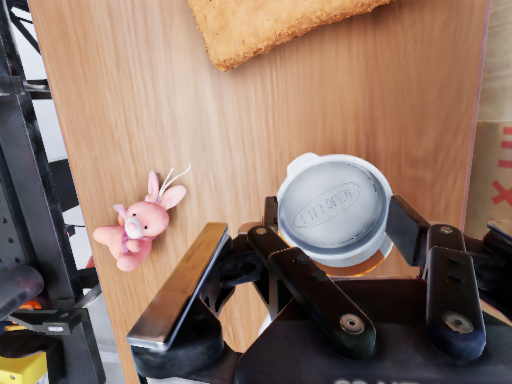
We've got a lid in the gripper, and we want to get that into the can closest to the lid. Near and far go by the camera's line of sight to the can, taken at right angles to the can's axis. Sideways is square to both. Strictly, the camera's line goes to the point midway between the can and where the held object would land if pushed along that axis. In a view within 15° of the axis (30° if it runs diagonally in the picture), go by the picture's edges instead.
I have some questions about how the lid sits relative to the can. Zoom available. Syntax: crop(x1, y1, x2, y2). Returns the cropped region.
crop(200, 90, 460, 350)
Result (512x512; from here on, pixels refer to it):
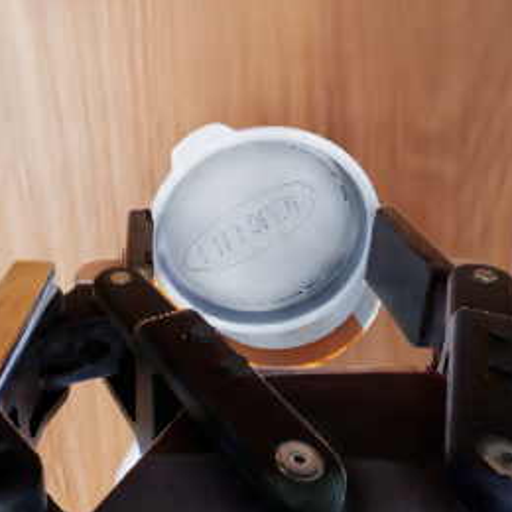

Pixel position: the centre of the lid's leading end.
(255, 226)

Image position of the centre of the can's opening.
(281, 284)

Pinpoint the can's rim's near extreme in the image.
(245, 200)

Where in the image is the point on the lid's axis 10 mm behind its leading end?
(261, 241)

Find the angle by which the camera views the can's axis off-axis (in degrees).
26

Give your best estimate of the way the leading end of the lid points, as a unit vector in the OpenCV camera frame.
[0.06, -0.39, 0.92]

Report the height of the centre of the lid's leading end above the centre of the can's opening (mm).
9

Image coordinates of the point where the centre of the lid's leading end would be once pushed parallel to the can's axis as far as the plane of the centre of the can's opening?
(251, 217)

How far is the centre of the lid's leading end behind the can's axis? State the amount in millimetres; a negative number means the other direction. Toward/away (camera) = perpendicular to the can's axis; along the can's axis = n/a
-25

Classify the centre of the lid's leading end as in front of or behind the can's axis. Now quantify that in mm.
25 mm in front

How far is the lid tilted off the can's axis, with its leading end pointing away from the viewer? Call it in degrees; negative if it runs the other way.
-8

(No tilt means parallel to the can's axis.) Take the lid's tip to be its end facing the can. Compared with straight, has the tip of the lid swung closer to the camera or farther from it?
closer
